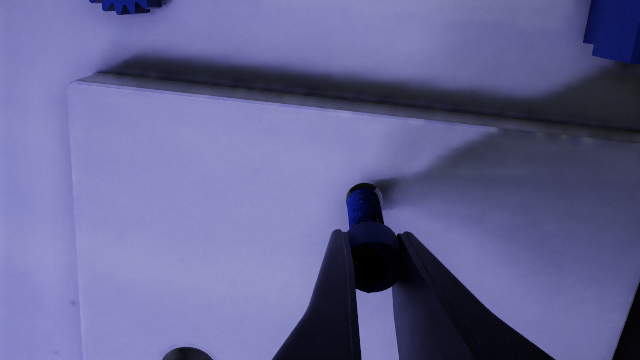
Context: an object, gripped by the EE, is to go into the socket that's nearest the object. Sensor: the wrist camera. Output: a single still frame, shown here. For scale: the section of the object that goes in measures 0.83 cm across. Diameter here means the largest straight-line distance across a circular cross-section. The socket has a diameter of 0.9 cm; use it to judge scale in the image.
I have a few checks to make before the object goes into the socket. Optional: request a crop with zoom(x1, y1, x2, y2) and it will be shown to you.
zoom(290, 170, 400, 280)
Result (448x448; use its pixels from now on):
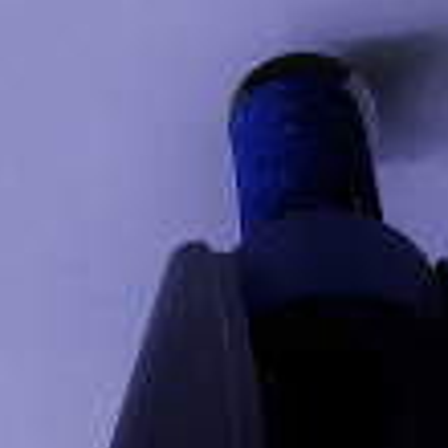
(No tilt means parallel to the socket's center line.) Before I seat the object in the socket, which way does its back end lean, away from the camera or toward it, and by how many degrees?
Away from the camera, by 7 degrees.
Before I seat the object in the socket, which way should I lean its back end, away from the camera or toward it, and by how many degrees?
Toward the camera, by 7 degrees.
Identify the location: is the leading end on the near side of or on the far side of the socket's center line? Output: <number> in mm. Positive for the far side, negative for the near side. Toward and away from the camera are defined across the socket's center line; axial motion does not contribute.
-0.2
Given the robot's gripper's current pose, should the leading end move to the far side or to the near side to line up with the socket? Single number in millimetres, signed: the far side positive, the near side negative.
+0.2
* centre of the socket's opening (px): (302, 122)
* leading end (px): (297, 128)
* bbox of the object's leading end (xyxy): [230, 69, 363, 186]
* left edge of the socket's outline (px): (230, 131)
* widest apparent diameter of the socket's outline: 145 px
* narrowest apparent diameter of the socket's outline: 133 px
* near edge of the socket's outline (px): (293, 54)
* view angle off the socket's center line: 22°
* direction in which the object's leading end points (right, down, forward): [0.02, -0.44, 0.90]
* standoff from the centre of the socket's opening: 1.4 mm
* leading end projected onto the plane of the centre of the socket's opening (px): (296, 120)
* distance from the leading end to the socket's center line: 0.4 mm
